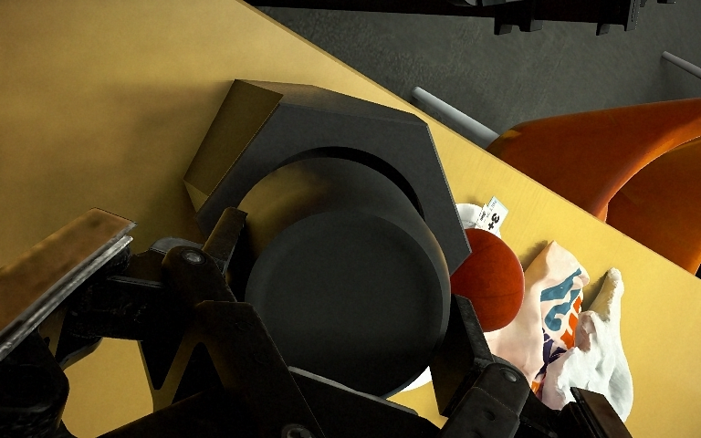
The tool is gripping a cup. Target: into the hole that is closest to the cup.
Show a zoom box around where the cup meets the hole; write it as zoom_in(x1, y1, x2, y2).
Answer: zoom_in(190, 68, 560, 438)
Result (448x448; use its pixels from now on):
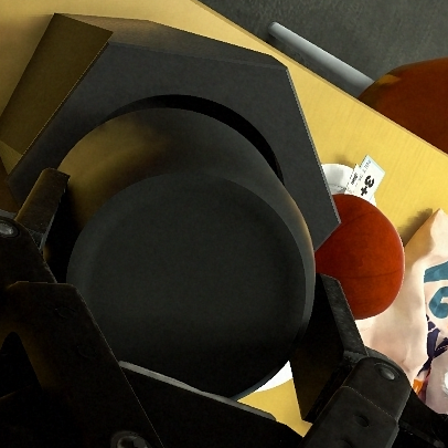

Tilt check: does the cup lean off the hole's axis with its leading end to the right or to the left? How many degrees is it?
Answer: Left, 3.3°

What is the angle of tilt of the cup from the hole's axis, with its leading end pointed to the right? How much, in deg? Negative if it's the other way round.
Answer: -3.3

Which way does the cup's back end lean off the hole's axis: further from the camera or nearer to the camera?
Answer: Nearer

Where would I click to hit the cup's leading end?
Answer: [167, 229]

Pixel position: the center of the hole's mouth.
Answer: [176, 202]

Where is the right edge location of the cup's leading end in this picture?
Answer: [288, 220]

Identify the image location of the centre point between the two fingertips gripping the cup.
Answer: [181, 240]

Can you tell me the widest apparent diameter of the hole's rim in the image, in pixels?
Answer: 220 px

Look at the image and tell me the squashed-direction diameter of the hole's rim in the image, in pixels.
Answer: 205 px

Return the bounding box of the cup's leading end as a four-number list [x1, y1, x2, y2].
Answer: [43, 108, 286, 346]

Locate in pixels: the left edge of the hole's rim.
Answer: [65, 210]

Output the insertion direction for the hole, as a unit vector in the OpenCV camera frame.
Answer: [-0.05, -0.30, 0.95]

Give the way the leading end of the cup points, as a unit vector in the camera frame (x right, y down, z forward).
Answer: [-0.10, -0.12, 0.99]

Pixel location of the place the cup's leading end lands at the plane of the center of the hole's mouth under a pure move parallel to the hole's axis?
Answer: [166, 201]
